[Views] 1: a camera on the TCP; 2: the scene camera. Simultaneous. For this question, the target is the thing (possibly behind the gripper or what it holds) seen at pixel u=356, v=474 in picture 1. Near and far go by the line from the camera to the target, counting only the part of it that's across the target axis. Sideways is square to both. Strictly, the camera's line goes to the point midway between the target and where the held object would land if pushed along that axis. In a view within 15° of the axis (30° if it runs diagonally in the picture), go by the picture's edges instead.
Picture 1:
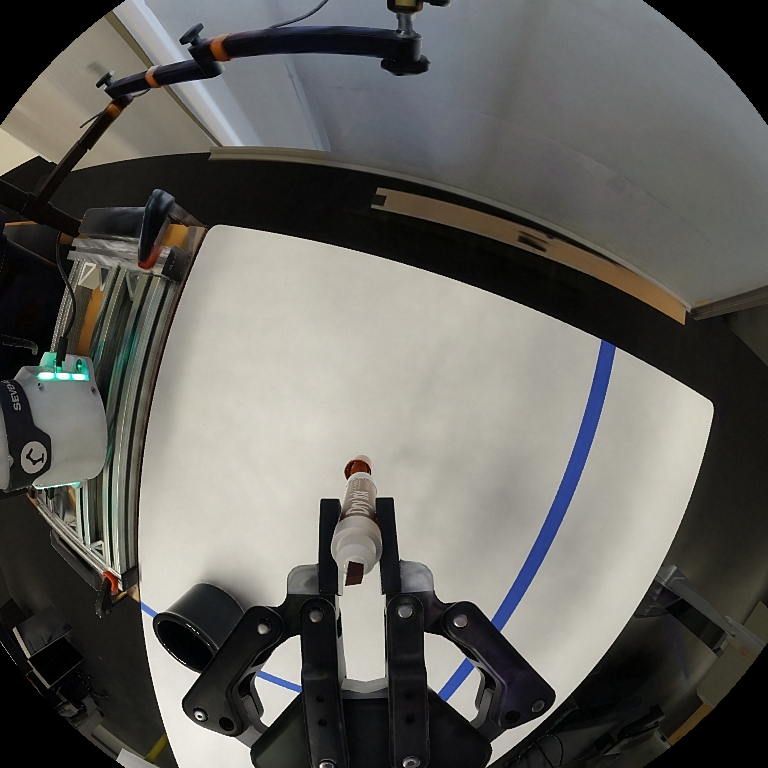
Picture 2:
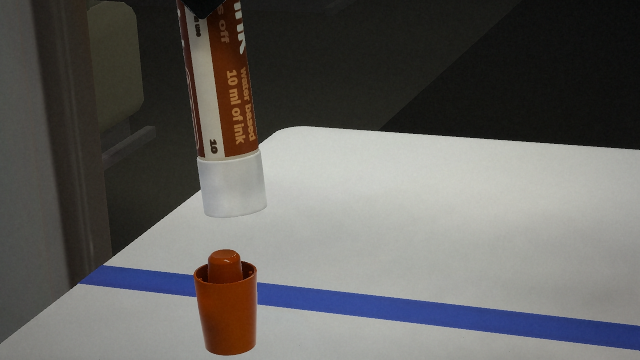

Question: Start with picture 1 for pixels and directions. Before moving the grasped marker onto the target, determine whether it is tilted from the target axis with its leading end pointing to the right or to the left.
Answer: left

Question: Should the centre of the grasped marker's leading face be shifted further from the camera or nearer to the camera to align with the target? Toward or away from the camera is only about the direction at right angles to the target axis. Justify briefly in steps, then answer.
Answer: Picture 1: leading end at [361, 486], target at [356, 474]
Picture 2: leading end at [236, 209], target at [223, 253]
Let g be the gap along the axis, d the offset away from picture 1's camera, and s the offset to the right in picture 1
s ≈ 5.6 mm
In picture 1 it looks 4.9 mm out along the axis: 0.3 g + 0.95 d - 0.04 s = 4.9
In picture 2 it looks 12.1 mm out along the axis: 0.93 g - 0.2 d + 0.32 s = 12.1
Solving: g = 11.5 mm, d = 1.8 mm
=> nearer

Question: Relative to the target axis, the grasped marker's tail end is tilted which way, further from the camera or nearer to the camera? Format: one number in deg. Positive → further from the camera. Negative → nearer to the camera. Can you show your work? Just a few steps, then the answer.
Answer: If it were straight, the grasped marker would be seen about 19° from end-on
It's seen about 14° from end-on
Its tail end leans 19 - 14 = 5° nearer to the camera, so its leading end points further from the camera
=> -5
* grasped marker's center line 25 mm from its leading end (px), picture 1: [360, 496]
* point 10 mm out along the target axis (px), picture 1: [354, 479]
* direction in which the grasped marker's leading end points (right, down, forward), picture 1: [-0.05, 0.08, 1.00]
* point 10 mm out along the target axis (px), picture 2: [221, 220]
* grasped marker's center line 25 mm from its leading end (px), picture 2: [224, 122]
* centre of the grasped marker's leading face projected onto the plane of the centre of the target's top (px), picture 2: [238, 247]
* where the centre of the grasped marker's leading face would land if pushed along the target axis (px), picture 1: [363, 480]
